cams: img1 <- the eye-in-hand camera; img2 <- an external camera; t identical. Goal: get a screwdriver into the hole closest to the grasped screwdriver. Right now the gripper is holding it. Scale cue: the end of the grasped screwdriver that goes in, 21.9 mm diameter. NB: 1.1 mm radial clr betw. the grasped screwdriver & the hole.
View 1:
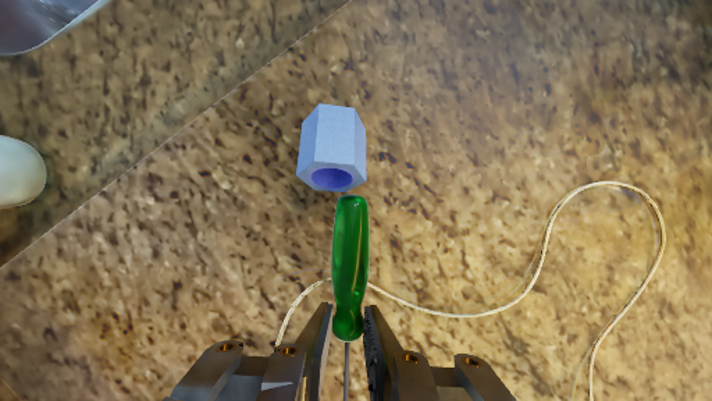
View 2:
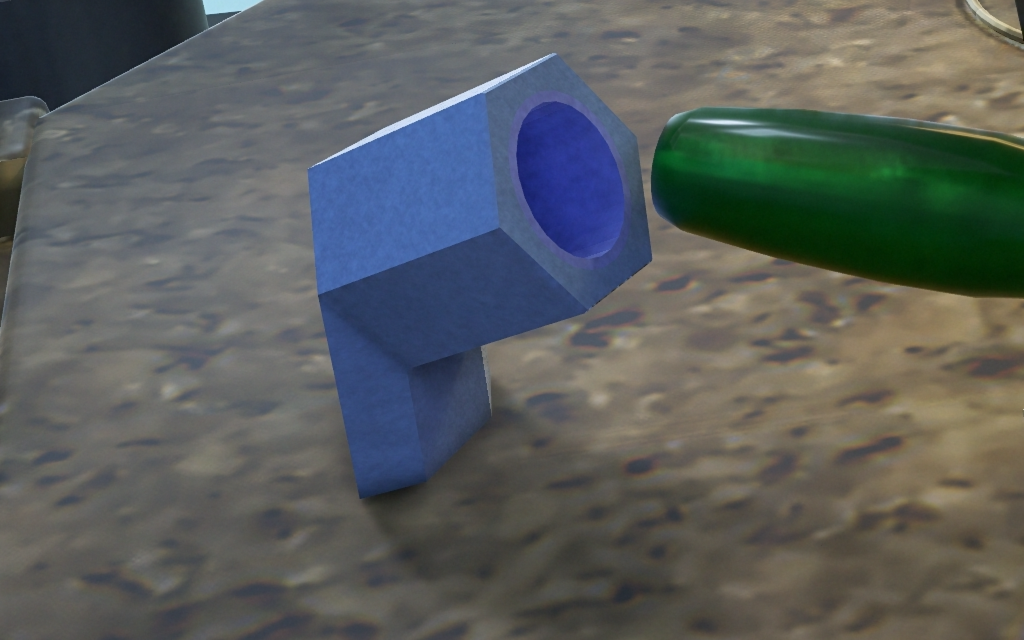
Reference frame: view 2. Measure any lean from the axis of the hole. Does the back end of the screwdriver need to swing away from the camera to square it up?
No

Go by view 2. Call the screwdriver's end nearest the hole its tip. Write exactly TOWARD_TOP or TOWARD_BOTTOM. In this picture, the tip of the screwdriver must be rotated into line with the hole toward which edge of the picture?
TOWARD_BOTTOM

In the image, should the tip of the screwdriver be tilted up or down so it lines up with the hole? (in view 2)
down

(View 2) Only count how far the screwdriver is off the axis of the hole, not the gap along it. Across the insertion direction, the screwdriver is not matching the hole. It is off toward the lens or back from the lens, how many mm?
Back from the lens, 13 mm.
